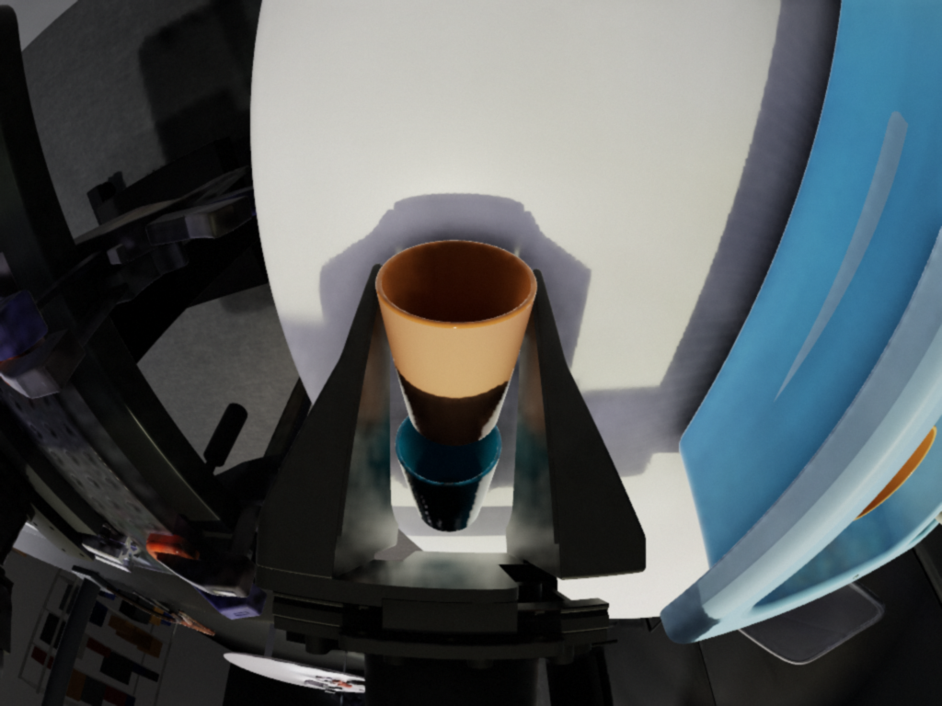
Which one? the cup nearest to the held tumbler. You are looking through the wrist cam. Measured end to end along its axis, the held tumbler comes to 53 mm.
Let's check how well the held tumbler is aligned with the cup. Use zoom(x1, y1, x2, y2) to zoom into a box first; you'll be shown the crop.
zoom(280, 220, 630, 570)
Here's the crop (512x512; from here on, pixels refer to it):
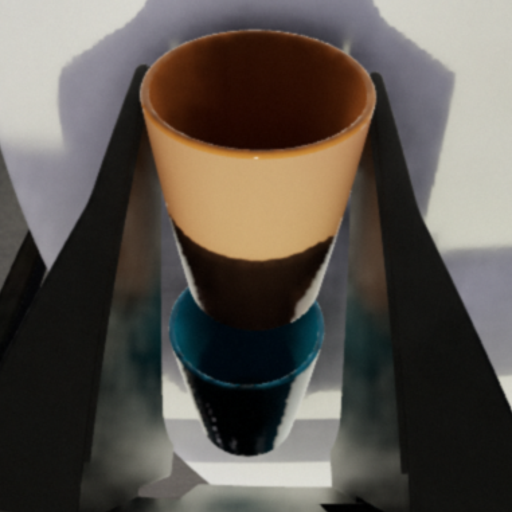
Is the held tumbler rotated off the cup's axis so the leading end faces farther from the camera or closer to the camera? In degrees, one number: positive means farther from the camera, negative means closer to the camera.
1.3
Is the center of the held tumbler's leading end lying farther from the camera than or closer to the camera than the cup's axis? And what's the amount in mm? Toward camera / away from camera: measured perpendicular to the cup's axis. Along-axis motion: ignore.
Closer, 4 mm
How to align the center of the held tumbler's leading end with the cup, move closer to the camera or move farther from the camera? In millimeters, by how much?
Farther, 4 mm
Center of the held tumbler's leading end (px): (254, 279)
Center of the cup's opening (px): (246, 322)
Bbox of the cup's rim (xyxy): [174, 269, 319, 384]
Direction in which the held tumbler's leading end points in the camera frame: [-0.04, 0.74, 0.67]
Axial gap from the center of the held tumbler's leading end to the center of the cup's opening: 22 mm
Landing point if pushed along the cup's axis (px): (253, 334)
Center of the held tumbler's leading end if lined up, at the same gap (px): (246, 267)
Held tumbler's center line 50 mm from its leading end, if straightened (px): (257, 91)
